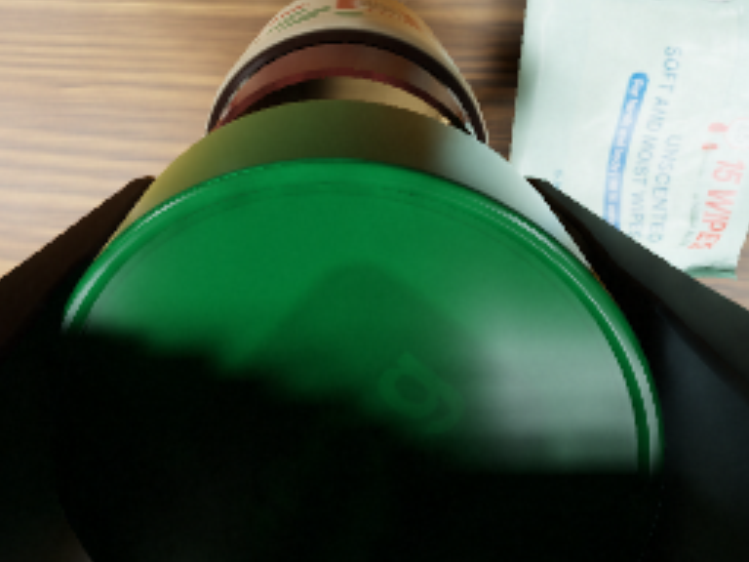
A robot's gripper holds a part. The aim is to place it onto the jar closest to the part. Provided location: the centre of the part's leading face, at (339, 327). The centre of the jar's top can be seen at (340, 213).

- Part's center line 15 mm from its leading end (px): (337, 414)
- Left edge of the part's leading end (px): (112, 307)
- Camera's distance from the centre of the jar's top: 11.3 cm
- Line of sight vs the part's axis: 37°
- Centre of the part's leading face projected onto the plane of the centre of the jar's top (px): (343, 215)
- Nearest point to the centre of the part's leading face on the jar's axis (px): (334, 325)
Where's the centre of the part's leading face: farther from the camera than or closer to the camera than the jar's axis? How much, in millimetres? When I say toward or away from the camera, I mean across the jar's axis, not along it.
0.2 mm farther
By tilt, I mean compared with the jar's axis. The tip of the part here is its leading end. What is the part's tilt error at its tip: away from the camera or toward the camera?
The tip is off by 4° away from the camera.
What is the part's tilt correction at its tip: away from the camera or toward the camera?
The tip needs 4° toward the camera.
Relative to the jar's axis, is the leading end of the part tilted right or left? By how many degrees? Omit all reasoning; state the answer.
0°
